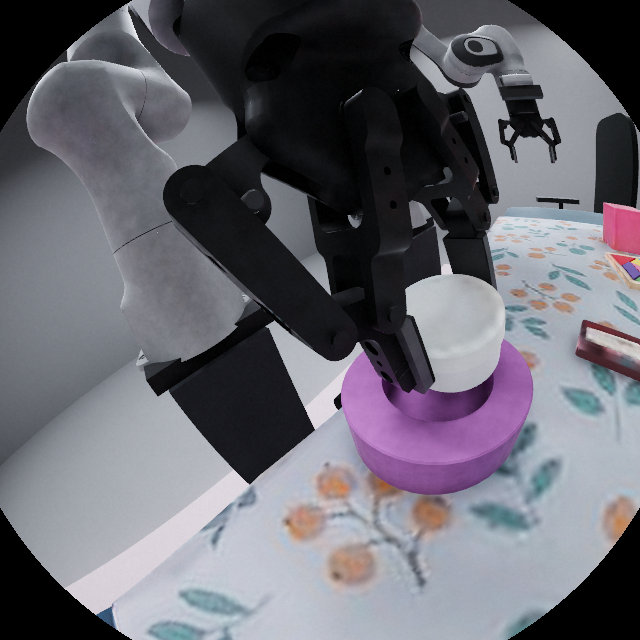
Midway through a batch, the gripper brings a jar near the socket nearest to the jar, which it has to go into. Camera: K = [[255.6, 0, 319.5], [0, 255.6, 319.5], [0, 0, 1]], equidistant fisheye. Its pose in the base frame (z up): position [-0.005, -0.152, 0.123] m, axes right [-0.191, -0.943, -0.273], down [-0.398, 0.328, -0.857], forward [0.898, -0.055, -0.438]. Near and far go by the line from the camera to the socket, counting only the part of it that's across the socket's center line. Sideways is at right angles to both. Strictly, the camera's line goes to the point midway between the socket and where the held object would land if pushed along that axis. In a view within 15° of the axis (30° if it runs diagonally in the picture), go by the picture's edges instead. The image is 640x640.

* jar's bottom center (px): (451,351)
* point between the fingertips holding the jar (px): (449,330)
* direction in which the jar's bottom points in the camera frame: [0.44, 0.74, 0.51]
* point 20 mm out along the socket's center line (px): (436,342)
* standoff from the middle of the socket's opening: 6.9 mm
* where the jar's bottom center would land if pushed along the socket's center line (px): (451,361)
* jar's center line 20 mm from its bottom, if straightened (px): (451,317)
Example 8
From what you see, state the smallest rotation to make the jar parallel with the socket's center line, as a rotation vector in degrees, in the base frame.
[11, 5, 0]
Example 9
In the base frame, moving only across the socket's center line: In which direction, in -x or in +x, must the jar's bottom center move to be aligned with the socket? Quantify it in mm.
3.9 mm -x
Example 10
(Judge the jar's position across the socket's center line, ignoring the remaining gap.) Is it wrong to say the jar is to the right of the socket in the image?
No
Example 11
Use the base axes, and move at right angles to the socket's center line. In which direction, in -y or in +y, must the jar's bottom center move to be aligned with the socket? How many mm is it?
11.6 mm +y
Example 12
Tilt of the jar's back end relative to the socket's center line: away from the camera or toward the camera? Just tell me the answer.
toward
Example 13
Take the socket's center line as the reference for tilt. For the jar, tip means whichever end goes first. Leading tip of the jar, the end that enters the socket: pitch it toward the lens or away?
Toward the lens
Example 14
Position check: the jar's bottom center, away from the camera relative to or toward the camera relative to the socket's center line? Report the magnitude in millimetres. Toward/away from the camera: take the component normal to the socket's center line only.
9.8 mm away
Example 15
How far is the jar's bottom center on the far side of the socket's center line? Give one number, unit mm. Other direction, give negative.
9.8
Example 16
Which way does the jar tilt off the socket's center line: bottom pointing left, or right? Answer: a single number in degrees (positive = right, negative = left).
7
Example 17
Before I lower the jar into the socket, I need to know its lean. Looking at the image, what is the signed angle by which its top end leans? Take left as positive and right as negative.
7°
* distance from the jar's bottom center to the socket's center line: 12.3 mm
